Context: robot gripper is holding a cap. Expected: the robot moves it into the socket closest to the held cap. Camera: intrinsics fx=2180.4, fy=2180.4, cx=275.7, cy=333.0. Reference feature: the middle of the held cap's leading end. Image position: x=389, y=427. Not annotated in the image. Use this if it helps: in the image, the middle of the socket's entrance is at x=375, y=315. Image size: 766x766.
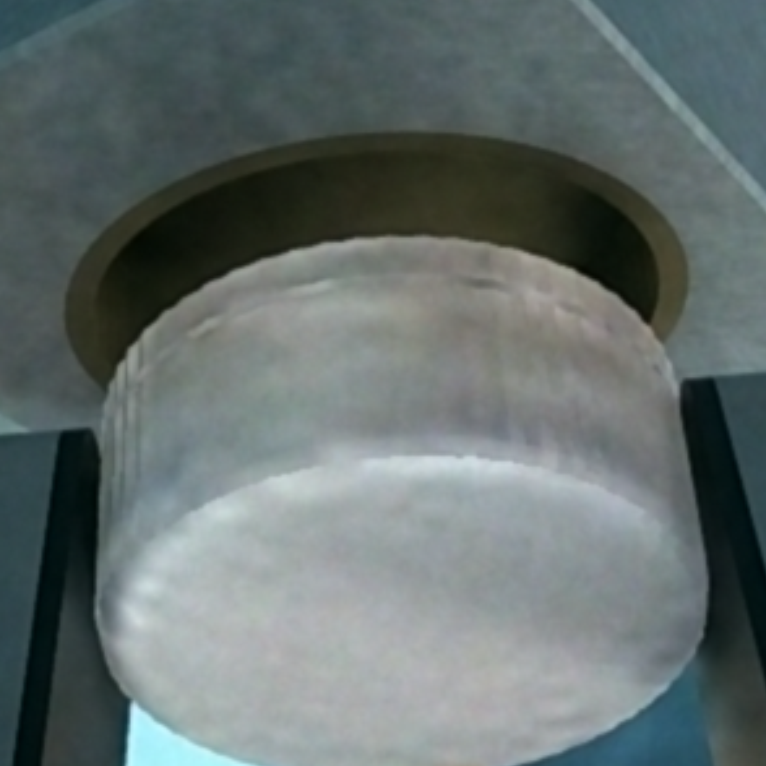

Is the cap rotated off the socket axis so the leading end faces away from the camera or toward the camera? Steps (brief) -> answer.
If it were straight, the cap would be seen about 62° from end-on
It's seen about 53° from end-on
Its back end leans 62 - 53 = 9° toward the camera, so its leading end points away from the camera
Answer: away

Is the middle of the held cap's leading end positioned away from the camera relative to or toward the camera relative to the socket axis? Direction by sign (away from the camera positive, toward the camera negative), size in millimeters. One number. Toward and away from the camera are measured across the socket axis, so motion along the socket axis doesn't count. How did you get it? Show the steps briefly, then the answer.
Leading end at x=389, y=427, socket at x=375, y=315
Gap along the axis ≈ 10.2 mm
Pushed straight in, it lands at x=379, y=298
Its miss has a component of 16.7 px toward the camera
Scale that way ≈ 7.39 px/mm
Offset = 16.7 / 7.39 = 2.3 mm
Answer: -2.3

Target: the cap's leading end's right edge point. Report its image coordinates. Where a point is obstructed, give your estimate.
x=677, y=408

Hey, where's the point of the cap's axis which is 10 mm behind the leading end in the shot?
x=397, y=550

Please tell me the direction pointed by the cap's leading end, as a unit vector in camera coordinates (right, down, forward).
[-0.02, -0.77, 0.64]

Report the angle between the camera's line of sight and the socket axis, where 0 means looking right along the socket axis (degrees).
59

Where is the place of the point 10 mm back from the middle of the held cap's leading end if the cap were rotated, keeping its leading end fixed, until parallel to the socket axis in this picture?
x=399, y=562
